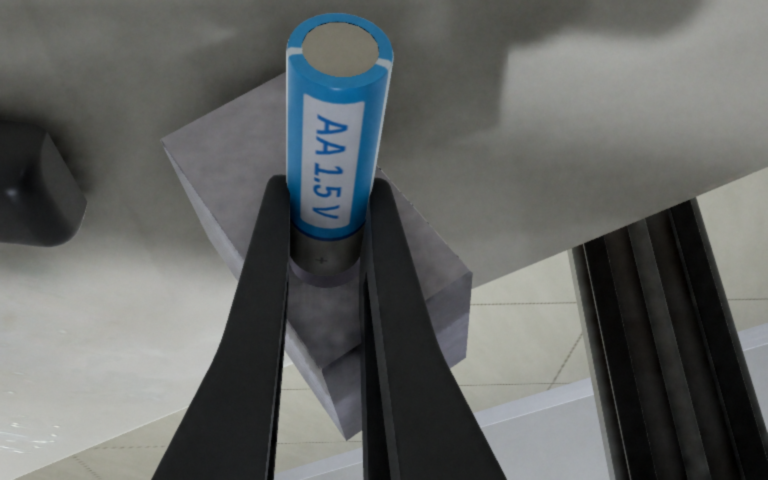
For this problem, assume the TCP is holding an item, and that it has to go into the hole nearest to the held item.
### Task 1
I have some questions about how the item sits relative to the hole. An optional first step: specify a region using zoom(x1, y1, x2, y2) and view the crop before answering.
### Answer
zoom(60, 0, 440, 380)
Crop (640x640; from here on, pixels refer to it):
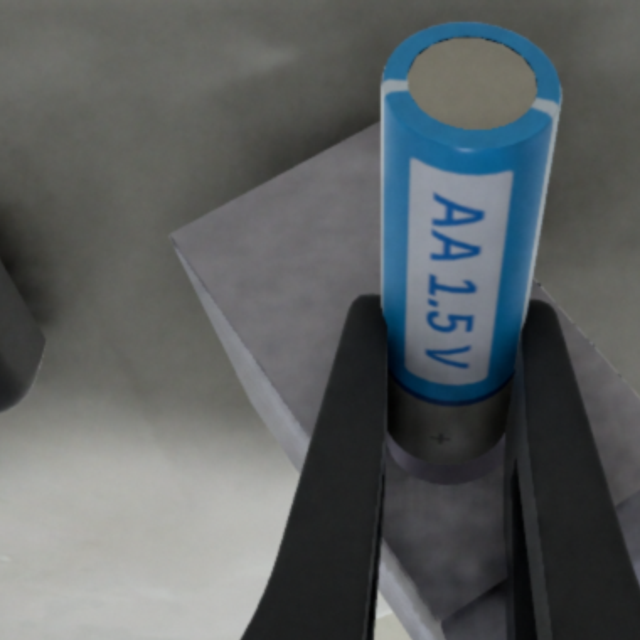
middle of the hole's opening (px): (453, 424)
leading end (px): (445, 417)
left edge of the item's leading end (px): (383, 427)
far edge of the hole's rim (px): (439, 368)
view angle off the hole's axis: 31.4°
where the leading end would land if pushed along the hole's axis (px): (451, 439)
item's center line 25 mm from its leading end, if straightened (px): (411, 281)
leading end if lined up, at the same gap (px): (447, 401)

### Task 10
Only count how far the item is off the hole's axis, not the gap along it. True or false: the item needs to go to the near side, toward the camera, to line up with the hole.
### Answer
False

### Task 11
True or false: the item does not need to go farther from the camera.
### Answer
False

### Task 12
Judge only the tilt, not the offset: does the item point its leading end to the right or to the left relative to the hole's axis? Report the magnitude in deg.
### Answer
left, 9.6°

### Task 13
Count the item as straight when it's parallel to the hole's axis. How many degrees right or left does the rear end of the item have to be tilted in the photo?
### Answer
9.6° left.
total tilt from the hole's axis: 9.7°
